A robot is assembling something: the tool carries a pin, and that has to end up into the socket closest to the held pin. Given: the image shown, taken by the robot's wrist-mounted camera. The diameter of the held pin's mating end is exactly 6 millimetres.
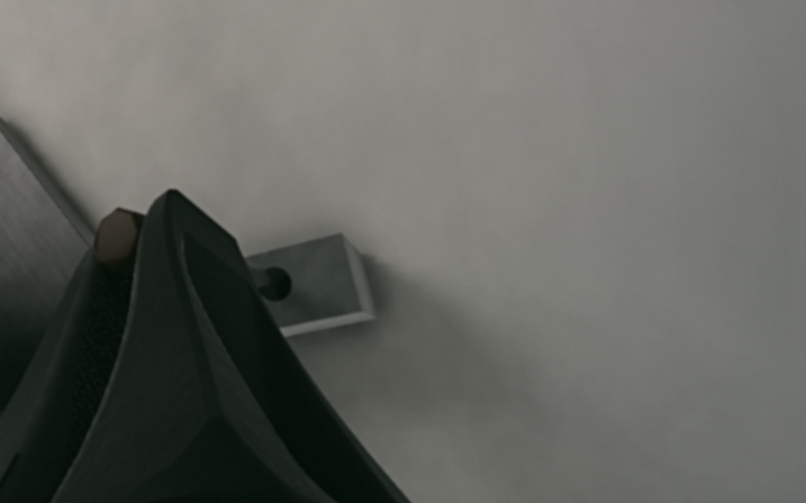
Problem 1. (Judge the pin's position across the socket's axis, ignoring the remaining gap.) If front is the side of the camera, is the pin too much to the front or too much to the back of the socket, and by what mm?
Too much to the back, 2 mm.

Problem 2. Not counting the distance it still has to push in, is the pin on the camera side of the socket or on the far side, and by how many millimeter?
On the far side, 2 mm.

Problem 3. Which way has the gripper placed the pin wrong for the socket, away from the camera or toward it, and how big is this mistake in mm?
Away from the camera, 2 mm.

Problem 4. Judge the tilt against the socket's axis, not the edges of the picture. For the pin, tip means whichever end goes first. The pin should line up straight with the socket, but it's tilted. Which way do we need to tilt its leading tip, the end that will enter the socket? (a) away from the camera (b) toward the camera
a

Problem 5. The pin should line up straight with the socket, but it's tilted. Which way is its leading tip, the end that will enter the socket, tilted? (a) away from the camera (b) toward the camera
b

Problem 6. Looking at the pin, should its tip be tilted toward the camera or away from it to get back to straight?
away
